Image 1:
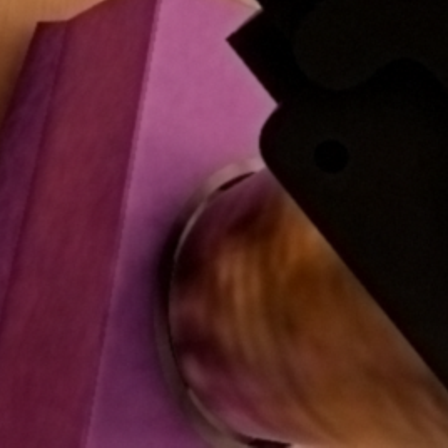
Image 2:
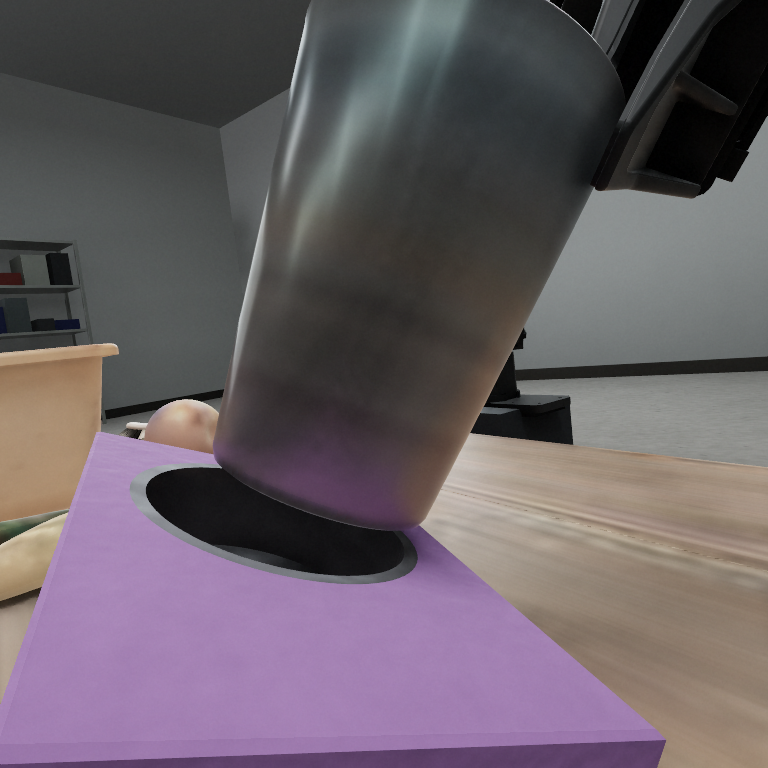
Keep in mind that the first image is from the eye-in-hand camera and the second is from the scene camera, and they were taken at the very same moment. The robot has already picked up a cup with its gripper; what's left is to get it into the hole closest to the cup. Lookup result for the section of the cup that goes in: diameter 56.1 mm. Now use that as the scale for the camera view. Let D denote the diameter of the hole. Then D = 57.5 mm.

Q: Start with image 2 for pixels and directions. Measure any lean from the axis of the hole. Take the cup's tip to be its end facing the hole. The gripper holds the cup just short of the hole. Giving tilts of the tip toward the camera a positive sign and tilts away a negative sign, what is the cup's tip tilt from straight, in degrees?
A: +2.0°

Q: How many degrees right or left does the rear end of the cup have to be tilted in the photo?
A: 2.4° left.

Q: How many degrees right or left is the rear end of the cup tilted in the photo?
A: 2.4° right.

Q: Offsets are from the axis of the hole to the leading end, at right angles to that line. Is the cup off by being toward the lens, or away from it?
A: Away from the lens, 4.6 mm.

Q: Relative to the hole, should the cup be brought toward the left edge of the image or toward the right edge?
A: It should be brought toward the left edge.

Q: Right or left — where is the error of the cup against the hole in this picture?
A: Right
